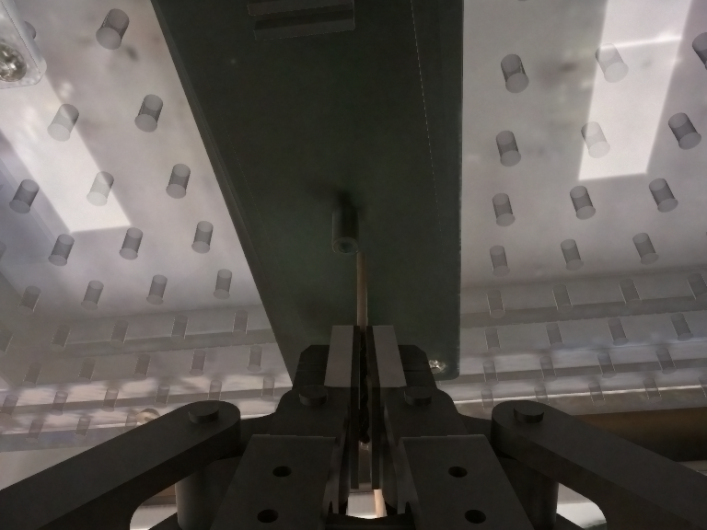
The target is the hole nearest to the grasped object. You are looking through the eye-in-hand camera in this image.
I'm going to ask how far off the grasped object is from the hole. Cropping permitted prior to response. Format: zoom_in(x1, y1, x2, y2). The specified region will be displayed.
zoom_in(250, 180, 440, 370)
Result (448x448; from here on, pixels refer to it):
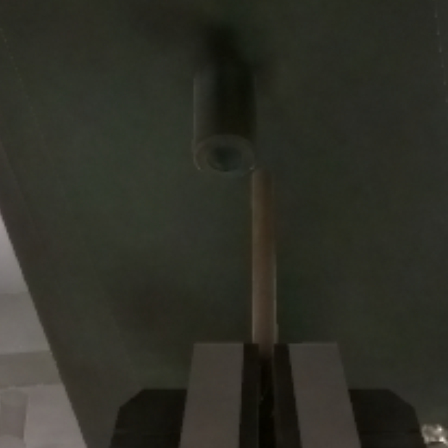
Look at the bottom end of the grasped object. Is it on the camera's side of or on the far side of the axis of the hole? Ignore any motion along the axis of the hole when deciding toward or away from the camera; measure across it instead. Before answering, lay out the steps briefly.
Leading end at [262, 174], hole at [225, 158]
Gap along the axis ≈ 6.8 mm
Pushed straight in, it lands at [261, 133]
Its miss has a component of 25.1 px towards the camera
Scale that way ≈ 5.67 px/mm
Offset = 25.1 / 5.67 = 4.4 mm
Answer: camera's side
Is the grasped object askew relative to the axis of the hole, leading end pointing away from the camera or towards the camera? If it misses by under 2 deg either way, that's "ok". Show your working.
Leading end at [262, 174]
30 mm back along its center line: [265, 365]
If it were straight, that would be at [266, 386]
The difference has a component of 19.7 px towards the camera
At about 5.56 px/mm, that's 19.7 / 5.56 = 3.5 mm
Its tail end leans asin(3.5 / 30) = 7° that way, so its leading end points away from the camera
Answer: away
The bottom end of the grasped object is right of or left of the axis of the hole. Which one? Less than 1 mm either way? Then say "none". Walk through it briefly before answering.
Leading end at [262, 174], hole at [225, 158]
Gap along the axis ≈ 6.8 mm
Pushed straight in, it lands at [261, 133]
Its miss has a component of 36.3 px right
Scale that way ≈ 8.21 px/mm
Offset = 36.3 / 8.21 = 4.4 mm
Answer: right
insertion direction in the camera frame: [-0.01, -0.75, 0.66]
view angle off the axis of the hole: 47 deg
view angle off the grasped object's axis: 41 deg
